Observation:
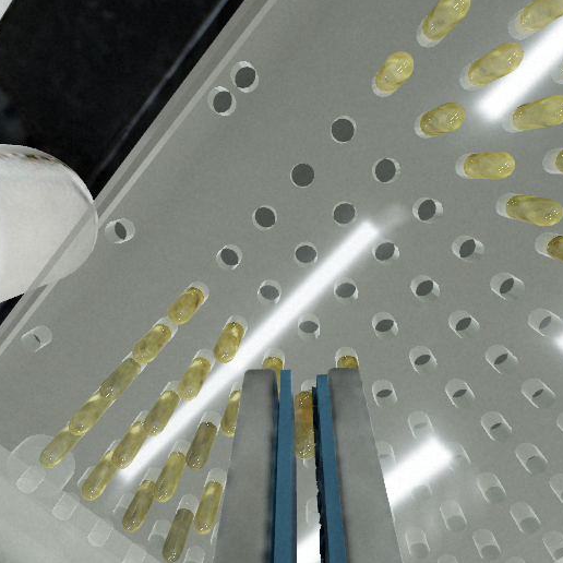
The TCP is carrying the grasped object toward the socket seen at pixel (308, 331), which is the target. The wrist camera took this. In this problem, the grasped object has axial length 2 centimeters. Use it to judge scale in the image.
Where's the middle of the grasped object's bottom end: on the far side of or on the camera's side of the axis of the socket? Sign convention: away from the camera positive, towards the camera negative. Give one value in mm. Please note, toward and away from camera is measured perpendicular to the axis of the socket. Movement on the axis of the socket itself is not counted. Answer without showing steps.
8.6
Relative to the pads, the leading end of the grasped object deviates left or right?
right
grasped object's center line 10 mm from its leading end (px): (304, 422)
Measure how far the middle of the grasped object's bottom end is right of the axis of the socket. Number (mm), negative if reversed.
-0.4
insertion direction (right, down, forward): [0.08, -0.22, 0.97]
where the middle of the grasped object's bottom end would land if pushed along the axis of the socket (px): (306, 358)
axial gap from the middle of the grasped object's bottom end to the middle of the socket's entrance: 18.8 mm
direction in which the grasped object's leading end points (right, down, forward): [0.08, -0.16, 0.98]
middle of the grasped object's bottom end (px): (305, 397)
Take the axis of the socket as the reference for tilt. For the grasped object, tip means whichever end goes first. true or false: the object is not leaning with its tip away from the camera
false
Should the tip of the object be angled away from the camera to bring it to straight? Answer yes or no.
no
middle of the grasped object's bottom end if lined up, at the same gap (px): (307, 364)
